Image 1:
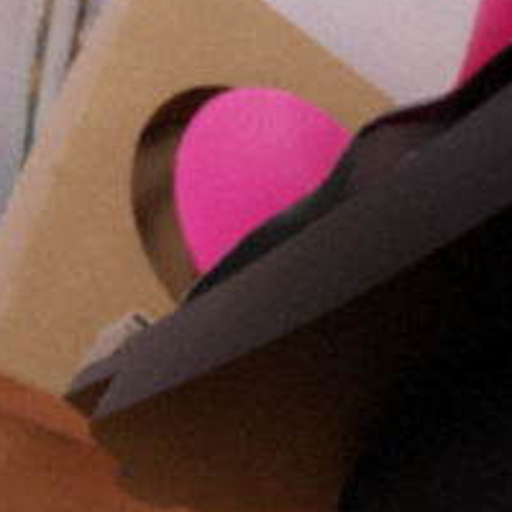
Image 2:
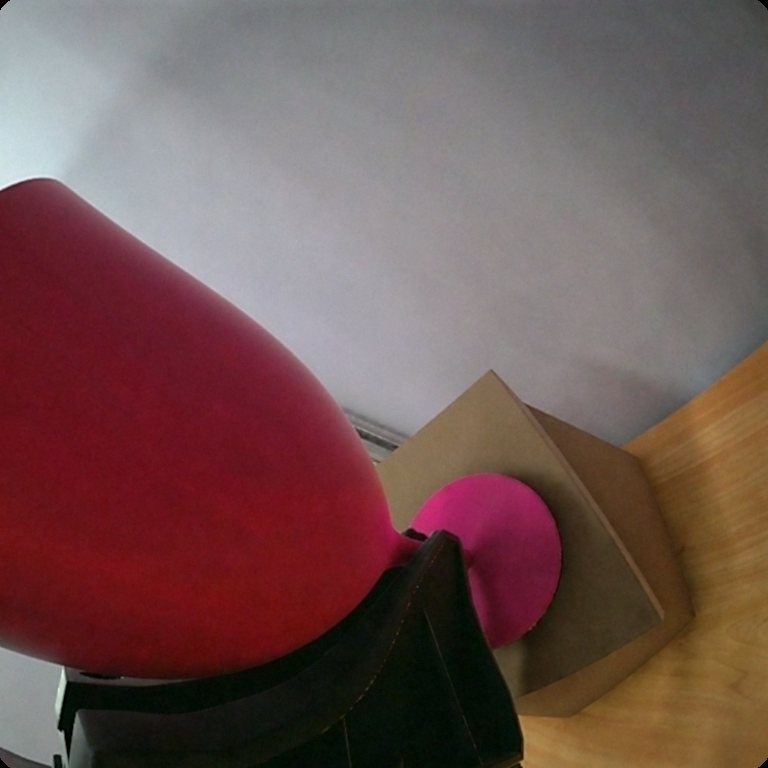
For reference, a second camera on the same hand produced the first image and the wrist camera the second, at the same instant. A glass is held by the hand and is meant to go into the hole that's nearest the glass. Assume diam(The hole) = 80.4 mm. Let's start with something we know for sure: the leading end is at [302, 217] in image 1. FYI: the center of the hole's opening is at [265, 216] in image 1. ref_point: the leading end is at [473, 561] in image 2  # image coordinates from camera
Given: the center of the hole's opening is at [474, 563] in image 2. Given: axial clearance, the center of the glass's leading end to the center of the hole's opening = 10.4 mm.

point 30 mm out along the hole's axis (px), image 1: [344, 171]
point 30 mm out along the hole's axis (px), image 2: [436, 556]
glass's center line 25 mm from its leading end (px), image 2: [438, 556]
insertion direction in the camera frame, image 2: [0.66, 0.45, 0.60]
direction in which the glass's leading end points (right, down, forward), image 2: [0.68, 0.43, 0.59]
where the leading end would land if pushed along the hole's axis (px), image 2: [484, 563]
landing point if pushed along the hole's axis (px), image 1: [276, 231]
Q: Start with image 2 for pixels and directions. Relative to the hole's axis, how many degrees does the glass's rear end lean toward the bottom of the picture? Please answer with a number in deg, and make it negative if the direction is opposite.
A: 1
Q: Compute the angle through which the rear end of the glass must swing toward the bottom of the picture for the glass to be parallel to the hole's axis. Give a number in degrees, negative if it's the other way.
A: -1
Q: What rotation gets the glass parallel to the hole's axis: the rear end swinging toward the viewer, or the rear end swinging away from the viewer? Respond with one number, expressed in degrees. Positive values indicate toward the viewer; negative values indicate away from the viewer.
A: 1
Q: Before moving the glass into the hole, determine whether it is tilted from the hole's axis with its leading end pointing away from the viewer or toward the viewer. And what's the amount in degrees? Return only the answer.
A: toward, 1°
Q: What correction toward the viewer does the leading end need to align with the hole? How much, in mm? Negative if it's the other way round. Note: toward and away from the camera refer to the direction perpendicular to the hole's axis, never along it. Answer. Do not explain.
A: -5.0
